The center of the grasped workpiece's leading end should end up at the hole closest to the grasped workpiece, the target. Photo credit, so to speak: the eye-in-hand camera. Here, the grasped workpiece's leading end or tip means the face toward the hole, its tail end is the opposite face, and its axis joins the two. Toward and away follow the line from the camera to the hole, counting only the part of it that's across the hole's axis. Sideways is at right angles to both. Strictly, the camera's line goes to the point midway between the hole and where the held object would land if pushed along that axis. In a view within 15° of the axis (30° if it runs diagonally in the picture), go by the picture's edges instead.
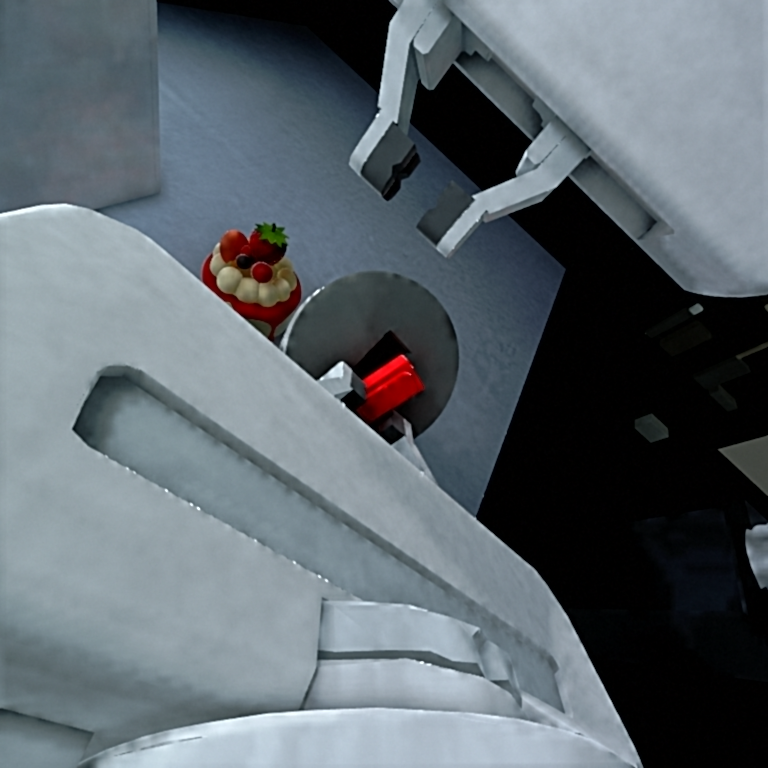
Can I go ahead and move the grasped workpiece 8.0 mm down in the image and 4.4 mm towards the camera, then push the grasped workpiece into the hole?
Not yet. That move goes the wrong way. Swing the grasped workpiece's tail end 10 deg up in the image, pivoting on its leading end. Twist it 11 deg counterclockwise, as seen from its tail end. Move the grasped workpiece 8.0 mm up in the image and 4.4 mm towards the camera. Then slide it straight in.

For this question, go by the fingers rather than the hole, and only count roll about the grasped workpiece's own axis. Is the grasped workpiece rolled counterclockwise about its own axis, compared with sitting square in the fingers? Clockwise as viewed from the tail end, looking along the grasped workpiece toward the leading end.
No
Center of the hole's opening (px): [379, 365]
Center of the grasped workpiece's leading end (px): [382, 386]
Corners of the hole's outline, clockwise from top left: [390, 329], [412, 353], [368, 401], [343, 378]
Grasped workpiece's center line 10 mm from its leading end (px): [387, 393]
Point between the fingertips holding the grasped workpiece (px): [364, 400]
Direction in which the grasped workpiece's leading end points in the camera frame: [-0.23, -0.34, 0.91]
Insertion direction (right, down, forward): [-0.30, -0.18, 0.94]
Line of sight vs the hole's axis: 18 deg
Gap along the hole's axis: 5.8 mm
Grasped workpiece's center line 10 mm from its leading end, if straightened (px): [389, 390]
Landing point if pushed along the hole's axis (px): [378, 384]
